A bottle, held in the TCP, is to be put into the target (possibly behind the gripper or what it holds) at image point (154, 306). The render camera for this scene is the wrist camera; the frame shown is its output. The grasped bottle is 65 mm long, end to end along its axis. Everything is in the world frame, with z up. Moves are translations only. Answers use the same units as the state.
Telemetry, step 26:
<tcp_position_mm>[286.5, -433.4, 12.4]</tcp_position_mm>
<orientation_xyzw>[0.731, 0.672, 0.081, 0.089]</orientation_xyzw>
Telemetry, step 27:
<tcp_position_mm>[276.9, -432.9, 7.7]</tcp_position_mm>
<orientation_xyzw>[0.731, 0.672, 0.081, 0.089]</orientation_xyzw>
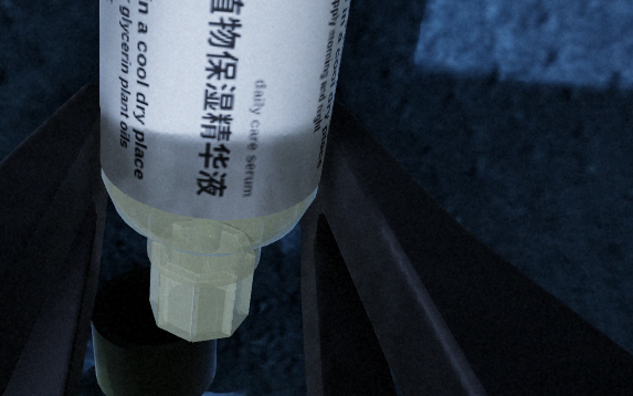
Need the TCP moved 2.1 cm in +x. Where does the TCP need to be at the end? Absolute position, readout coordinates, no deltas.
[297.9, -432.9, 7.7]
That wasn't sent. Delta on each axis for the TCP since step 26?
[-9.6, 0.5, -4.7]
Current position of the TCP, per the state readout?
[276.9, -432.9, 7.7]
